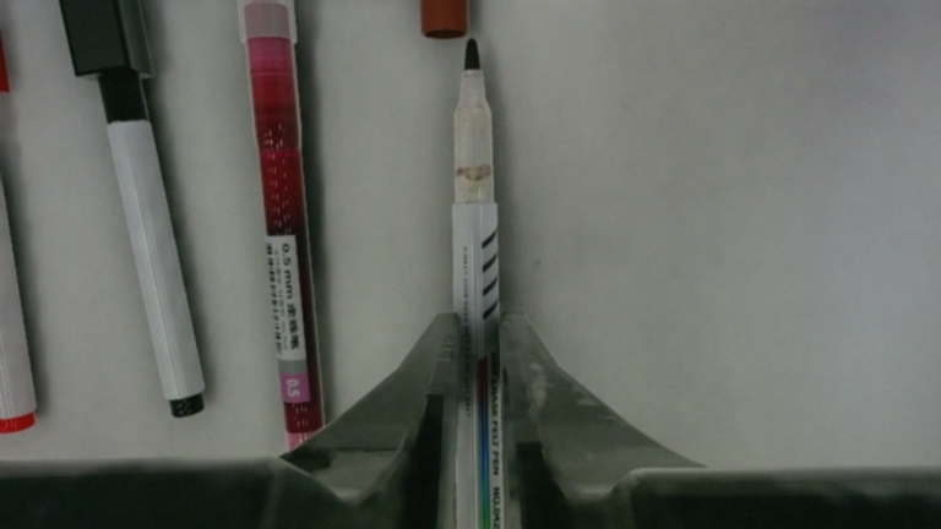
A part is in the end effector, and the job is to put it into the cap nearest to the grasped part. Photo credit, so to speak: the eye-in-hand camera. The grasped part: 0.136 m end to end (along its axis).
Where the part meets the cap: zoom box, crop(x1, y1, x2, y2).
crop(400, 0, 570, 170)
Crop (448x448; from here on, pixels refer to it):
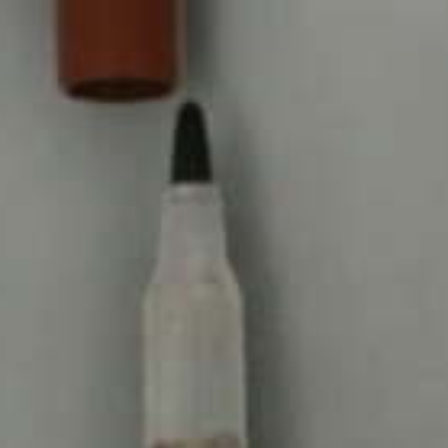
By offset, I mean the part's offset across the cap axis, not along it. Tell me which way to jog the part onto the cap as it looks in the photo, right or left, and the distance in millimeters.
Left, 6 millimeters
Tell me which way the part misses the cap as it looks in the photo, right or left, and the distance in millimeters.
Right, 6 millimeters
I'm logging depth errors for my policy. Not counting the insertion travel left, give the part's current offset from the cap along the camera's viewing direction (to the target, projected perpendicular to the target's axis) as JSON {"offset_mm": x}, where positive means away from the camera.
{"offset_mm": -3}
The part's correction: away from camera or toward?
Away from the camera.
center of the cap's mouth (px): [119, 91]
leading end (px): [190, 101]
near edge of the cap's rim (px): [118, 79]
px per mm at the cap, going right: 11.6
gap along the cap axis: 2 mm
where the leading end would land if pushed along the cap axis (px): [189, 82]
